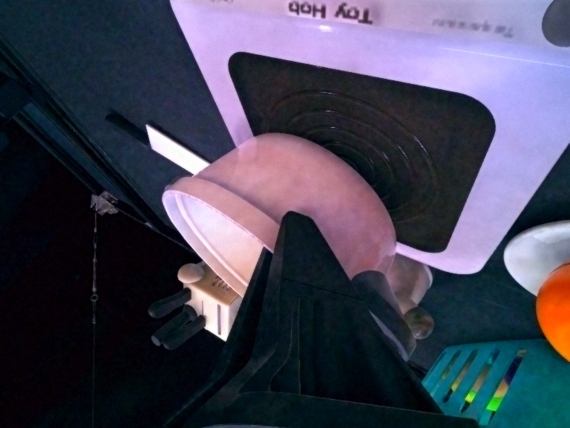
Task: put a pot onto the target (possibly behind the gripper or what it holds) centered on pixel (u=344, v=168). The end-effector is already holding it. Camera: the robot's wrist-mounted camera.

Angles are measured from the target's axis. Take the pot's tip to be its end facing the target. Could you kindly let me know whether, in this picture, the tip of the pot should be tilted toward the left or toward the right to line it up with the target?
The tip should be tilted toward the left.
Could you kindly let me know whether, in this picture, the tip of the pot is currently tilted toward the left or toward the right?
The tip is tilted toward the right.
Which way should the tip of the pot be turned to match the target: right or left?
Left
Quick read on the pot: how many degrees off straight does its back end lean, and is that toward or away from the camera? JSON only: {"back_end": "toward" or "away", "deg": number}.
{"back_end": "toward", "deg": 3}
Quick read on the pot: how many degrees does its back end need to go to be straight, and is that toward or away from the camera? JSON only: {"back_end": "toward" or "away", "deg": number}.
{"back_end": "away", "deg": 3}
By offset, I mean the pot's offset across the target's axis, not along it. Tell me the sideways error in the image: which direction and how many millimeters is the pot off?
Left, 2.7 mm
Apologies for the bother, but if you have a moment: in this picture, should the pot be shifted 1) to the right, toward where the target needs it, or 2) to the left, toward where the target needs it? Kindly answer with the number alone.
1
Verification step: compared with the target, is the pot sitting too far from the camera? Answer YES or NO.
YES
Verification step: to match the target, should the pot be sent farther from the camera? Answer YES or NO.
NO
